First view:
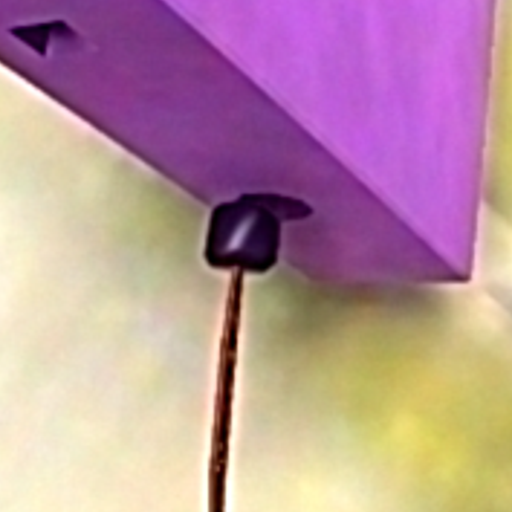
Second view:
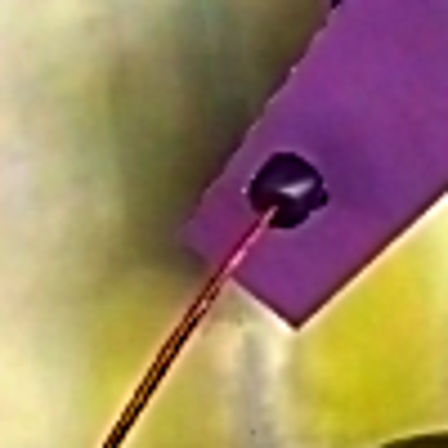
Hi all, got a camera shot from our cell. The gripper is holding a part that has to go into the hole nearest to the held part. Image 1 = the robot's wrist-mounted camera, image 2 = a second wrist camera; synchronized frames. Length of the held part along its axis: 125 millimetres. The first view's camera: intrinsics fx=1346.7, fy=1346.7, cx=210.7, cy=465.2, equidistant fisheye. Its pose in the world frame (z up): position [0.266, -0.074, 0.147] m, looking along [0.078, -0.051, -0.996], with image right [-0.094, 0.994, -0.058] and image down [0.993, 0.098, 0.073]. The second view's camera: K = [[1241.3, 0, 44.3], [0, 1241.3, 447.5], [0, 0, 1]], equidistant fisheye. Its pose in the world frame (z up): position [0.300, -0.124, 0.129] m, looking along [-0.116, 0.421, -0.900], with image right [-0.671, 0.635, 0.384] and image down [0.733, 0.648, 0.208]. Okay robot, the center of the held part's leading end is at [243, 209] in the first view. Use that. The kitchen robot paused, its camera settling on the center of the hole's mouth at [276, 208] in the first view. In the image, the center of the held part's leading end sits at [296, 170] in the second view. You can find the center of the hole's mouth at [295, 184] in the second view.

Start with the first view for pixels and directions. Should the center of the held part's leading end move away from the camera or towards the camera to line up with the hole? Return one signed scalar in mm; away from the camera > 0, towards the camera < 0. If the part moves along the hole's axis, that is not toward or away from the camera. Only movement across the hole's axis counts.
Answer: 3.4

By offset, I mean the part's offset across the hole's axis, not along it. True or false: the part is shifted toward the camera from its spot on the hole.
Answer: True

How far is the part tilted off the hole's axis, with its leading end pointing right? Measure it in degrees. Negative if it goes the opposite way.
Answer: -3

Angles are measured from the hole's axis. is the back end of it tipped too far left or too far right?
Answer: right
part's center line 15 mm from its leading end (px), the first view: [229, 384]
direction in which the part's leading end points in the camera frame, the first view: [0.08, -0.99, 0.13]
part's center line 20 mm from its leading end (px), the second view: [182, 332]
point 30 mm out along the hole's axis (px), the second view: [110, 414]
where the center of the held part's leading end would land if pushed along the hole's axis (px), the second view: [305, 159]
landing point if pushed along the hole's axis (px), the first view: [246, 191]
